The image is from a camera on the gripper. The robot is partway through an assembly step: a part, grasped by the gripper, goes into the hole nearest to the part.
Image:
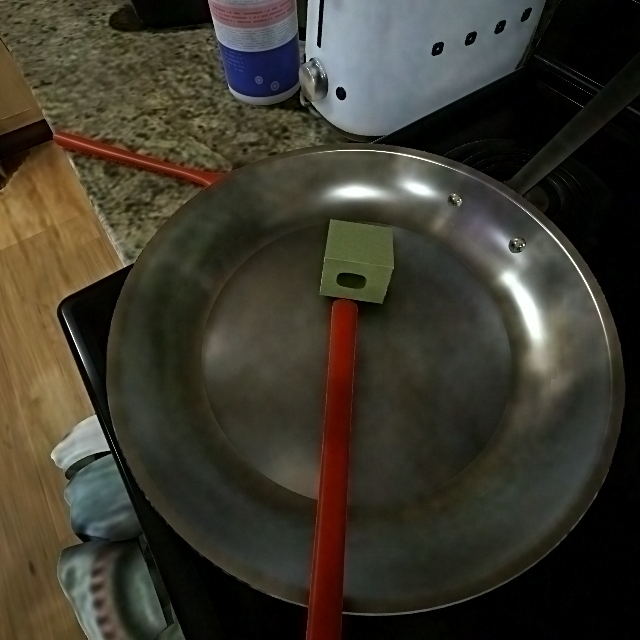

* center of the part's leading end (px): [345, 301]
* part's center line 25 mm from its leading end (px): [343, 331]
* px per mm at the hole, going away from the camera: 1.1
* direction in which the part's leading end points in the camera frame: [0.09, -0.78, 0.62]
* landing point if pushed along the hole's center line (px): [346, 281]
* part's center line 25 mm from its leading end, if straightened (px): [343, 329]
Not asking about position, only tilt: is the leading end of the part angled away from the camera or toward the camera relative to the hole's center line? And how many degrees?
4° toward
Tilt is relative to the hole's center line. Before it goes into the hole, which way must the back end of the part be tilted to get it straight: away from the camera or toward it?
The back end must be tilted 4° toward the camera.
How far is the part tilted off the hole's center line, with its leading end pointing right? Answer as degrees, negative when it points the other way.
-1
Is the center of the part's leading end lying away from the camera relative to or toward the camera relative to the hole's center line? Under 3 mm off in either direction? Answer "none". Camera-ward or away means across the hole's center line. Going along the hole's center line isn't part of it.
none
